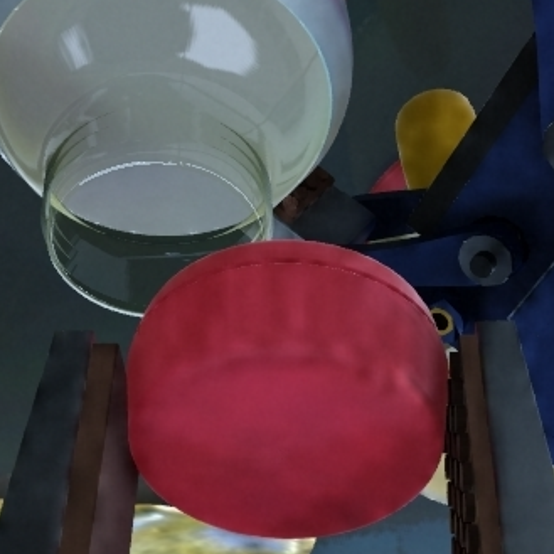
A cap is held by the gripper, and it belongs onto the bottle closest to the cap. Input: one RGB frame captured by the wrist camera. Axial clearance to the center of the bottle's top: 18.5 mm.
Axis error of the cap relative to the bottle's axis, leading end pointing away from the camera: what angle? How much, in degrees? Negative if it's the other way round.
2
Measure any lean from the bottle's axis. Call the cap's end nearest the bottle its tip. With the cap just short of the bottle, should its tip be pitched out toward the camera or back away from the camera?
Out toward the camera
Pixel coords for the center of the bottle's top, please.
x=157, y=244
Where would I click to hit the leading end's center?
x=288, y=344
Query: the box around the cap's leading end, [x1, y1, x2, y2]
[140, 232, 436, 436]
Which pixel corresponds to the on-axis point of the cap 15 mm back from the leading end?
x=287, y=436
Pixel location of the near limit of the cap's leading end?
x=293, y=232
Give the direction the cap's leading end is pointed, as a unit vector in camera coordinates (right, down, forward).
[0.00, -0.76, 0.65]
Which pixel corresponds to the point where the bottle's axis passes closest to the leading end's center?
x=155, y=347
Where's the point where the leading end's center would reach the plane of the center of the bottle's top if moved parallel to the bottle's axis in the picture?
x=281, y=242
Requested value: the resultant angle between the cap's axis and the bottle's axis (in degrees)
4 degrees
